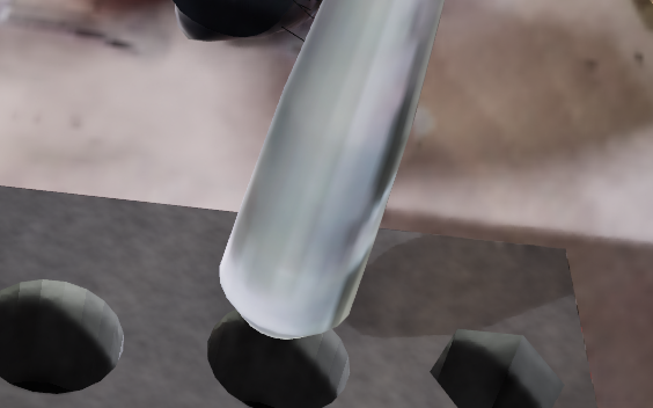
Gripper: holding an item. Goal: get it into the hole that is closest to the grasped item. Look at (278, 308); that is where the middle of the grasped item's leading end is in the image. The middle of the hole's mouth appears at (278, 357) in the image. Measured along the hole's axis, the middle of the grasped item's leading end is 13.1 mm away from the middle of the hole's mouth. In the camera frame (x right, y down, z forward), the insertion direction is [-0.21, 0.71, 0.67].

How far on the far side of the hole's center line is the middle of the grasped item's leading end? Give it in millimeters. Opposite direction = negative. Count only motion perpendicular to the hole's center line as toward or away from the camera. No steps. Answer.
3
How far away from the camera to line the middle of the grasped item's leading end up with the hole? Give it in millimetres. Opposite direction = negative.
-3
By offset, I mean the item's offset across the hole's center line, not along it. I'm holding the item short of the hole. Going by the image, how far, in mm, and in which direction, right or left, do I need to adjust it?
3 mm, right
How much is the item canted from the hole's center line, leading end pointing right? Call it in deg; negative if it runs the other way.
-2
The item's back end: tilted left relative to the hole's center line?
No
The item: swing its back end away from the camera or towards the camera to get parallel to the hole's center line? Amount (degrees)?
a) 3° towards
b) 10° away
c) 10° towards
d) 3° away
a
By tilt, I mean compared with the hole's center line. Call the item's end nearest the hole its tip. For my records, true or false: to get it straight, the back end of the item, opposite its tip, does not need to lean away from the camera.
True
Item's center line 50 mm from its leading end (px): (333, 152)
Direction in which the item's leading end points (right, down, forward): [-0.26, 0.73, 0.63]
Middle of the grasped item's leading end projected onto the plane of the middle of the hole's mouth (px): (267, 344)
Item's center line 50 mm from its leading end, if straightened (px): (321, 157)
